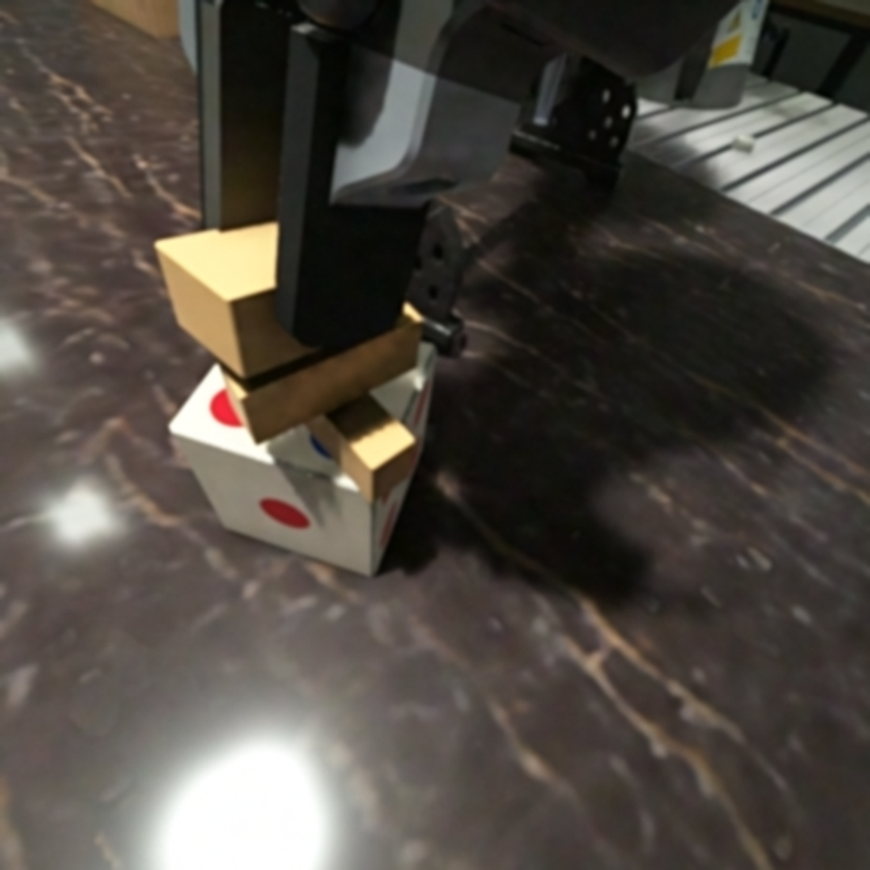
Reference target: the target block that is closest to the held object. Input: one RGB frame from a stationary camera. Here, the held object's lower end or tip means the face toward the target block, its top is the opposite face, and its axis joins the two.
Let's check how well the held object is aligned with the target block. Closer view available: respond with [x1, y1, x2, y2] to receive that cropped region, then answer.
[70, 90, 490, 510]
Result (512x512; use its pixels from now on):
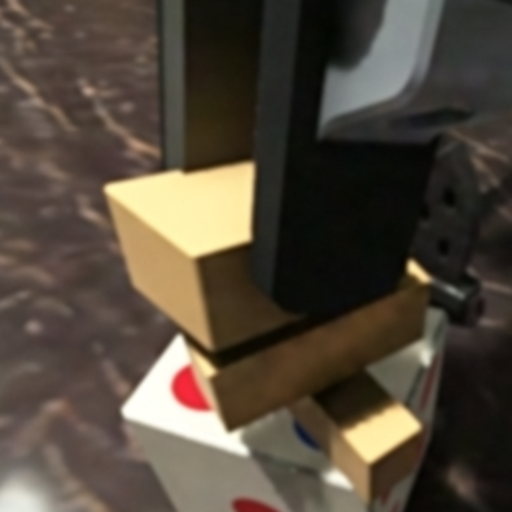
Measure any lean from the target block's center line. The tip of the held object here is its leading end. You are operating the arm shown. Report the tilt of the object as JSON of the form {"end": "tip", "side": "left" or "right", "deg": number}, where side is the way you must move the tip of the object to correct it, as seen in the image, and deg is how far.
{"end": "tip", "side": "right", "deg": 4}
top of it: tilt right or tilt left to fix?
left
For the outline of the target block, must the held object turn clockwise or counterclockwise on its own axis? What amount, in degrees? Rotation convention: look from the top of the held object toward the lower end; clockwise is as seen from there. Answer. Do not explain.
4 degrees clockwise
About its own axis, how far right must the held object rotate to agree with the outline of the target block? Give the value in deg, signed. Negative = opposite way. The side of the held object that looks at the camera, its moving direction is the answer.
-4
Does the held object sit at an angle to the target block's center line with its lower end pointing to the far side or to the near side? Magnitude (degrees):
3 degrees to the near side
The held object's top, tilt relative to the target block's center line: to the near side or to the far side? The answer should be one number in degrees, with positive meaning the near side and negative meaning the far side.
-3
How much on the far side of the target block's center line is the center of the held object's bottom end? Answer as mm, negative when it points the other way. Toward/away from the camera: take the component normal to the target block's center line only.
-2.0
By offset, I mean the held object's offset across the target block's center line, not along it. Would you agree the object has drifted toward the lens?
Yes
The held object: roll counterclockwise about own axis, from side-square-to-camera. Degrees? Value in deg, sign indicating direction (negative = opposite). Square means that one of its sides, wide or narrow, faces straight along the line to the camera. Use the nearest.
31
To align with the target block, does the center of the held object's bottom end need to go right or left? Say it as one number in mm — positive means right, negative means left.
4.4
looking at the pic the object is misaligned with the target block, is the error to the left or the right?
to the left
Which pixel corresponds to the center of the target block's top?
(312, 299)
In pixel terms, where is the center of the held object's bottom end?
(281, 280)
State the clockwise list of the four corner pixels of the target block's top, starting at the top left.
(169, 323), (392, 240), (435, 278), (208, 376)
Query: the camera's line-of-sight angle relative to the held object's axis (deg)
54
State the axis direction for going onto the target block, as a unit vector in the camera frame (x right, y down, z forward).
[-0.11, 0.60, 0.79]
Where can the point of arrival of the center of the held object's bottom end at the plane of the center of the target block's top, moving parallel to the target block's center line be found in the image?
(286, 309)
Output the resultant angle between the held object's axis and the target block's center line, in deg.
5
